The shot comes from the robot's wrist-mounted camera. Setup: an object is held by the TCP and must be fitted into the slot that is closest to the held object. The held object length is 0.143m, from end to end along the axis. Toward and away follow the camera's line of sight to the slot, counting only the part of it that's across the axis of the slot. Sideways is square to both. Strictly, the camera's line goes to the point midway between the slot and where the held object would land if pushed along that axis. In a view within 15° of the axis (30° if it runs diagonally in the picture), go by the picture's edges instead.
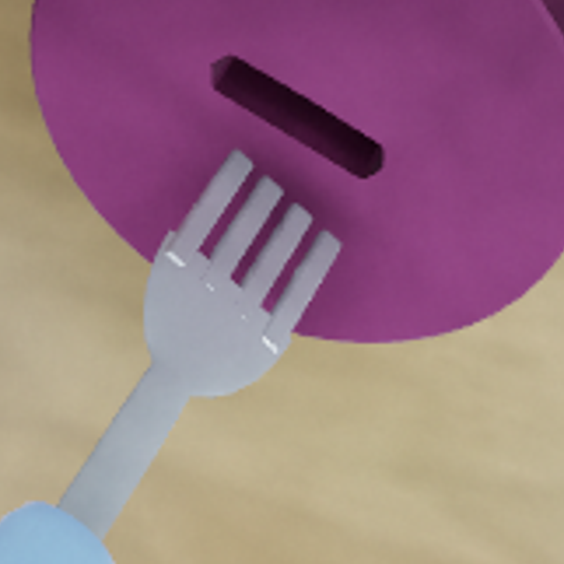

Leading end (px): (287, 197)
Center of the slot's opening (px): (297, 116)
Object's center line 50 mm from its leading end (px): (98, 497)
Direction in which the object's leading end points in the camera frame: [0.43, -0.60, 0.67]
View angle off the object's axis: 47°
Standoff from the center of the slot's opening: 2.4 mm
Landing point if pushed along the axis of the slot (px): (294, 185)
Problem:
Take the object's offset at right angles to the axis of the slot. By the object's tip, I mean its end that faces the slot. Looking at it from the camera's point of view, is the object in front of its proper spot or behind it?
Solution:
behind
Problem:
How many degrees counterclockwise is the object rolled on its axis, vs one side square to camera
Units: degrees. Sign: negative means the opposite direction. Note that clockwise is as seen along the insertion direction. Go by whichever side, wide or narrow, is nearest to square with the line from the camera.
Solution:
-14
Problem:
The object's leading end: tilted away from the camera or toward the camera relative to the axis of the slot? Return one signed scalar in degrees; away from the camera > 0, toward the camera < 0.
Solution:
-5
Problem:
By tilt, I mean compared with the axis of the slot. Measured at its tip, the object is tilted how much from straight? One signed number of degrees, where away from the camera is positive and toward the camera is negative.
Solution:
-5°
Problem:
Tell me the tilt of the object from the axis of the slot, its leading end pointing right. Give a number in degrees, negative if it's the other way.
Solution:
2
